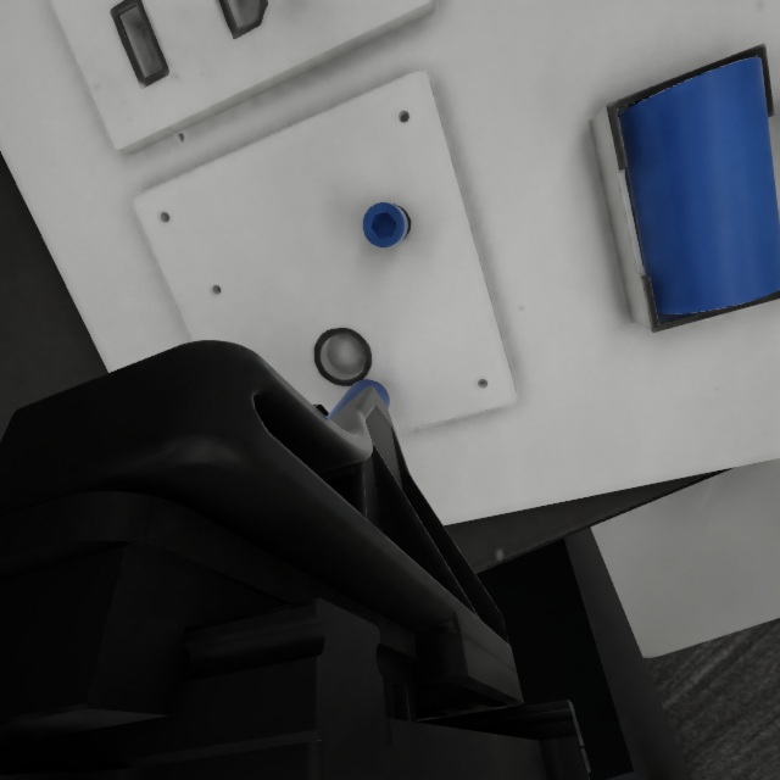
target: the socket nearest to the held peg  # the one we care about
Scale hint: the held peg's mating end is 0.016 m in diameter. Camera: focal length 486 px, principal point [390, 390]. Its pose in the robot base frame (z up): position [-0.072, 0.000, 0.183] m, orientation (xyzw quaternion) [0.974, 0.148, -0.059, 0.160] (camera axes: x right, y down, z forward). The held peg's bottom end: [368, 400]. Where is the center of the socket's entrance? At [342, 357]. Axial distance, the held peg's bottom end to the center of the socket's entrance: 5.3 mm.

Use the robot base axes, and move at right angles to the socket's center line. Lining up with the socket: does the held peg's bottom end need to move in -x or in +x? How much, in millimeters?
13.9 mm -x

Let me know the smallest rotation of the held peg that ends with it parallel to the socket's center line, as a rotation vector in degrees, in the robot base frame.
[1, 0, 0]

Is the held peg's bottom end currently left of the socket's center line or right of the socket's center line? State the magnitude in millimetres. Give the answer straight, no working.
10.4 mm right

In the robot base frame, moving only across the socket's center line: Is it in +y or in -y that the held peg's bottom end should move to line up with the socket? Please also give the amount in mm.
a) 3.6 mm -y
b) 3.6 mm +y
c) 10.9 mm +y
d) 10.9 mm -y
c

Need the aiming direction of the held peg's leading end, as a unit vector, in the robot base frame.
[0.00, -0.02, -1.00]

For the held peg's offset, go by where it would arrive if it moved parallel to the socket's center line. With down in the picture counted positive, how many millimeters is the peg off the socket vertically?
14.3 mm

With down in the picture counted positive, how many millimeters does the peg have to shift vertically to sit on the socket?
-14.3 mm

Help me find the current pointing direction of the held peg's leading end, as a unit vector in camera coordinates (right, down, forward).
[0.15, -0.28, 0.95]

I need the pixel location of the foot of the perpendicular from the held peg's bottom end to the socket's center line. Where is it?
[339, 360]

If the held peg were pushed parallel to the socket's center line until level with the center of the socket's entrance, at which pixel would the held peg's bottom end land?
[371, 395]
